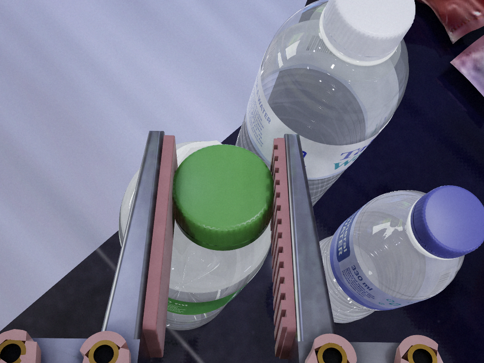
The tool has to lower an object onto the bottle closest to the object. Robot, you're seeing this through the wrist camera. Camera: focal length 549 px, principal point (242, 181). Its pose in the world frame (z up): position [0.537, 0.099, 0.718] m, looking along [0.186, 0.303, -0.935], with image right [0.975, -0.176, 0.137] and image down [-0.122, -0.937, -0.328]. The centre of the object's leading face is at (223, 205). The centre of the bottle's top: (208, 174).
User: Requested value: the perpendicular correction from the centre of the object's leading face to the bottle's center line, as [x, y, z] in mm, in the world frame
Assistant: [-1.5, 13.0, 0.0]

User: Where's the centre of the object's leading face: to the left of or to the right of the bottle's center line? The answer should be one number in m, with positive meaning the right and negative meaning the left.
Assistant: 0.0068

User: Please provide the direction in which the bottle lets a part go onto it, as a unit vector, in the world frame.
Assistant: [0.00, 0.00, -1.00]

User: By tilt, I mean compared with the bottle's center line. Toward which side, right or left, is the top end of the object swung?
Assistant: left

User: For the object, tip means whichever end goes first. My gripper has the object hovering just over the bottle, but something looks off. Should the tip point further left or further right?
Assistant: Further left.

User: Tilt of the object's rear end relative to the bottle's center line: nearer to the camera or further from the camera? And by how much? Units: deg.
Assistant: further, 11.1 degrees

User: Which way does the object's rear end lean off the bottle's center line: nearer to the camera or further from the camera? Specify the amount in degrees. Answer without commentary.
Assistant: further, 11.1 degrees

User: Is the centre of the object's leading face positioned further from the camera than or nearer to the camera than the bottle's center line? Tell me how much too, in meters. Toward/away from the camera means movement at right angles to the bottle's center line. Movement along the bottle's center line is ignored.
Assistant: nearer, 0.0112 m

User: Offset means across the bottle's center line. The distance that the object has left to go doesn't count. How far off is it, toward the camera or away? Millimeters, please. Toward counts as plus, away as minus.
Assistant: +11.2 mm

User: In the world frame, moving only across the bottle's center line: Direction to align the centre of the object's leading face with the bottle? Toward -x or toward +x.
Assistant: -x

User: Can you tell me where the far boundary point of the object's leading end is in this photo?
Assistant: (235, 165)

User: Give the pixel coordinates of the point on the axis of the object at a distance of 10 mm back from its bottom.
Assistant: (223, 187)

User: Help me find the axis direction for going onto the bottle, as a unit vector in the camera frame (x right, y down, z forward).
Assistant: [-0.14, 0.33, 0.93]

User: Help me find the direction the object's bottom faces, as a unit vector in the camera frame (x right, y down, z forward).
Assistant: [-0.03, 0.53, 0.85]

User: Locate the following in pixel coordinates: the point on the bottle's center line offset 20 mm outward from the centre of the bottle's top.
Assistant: (214, 150)

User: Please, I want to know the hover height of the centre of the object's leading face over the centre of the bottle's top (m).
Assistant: 0.0087 m

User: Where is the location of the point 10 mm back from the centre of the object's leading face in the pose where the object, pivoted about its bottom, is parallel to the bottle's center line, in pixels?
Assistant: (226, 194)

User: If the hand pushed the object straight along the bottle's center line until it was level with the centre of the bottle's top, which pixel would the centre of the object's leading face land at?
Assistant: (220, 213)

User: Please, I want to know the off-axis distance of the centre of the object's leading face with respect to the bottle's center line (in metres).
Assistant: 0.0131 m
